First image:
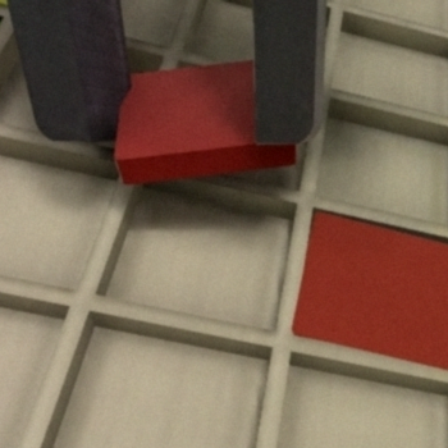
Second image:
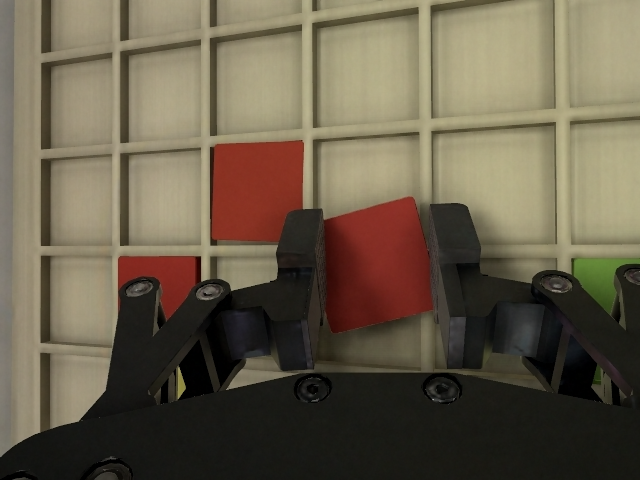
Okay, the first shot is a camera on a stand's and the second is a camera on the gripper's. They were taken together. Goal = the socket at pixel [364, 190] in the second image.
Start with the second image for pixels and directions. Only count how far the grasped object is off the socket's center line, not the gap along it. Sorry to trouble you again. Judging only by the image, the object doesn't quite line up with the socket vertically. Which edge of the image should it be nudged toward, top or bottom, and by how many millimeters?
Top, 18 mm
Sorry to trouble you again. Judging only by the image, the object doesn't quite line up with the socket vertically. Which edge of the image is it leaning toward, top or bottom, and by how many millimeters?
Bottom, 18 mm
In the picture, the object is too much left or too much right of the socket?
Too much right
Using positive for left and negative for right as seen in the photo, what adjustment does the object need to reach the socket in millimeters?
+3 mm
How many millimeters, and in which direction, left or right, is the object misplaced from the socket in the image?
3 mm, right
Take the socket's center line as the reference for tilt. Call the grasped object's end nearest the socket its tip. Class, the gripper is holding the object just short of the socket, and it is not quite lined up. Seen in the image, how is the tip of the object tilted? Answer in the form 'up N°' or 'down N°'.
up 7°
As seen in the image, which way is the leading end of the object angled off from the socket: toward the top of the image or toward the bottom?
top
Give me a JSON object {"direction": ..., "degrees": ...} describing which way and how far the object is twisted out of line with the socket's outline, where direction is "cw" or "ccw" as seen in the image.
{"direction": "ccw", "degrees": 14}
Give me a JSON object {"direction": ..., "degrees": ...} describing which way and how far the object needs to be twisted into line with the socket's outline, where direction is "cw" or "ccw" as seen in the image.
{"direction": "cw", "degrees": 14}
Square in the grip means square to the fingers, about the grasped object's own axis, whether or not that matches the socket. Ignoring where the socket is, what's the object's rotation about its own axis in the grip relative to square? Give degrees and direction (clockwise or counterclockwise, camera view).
13° counterclockwise
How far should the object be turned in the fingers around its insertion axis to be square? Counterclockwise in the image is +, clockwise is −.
-13°
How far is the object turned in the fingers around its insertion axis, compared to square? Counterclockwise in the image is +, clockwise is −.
13°
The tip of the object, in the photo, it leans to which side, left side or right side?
left
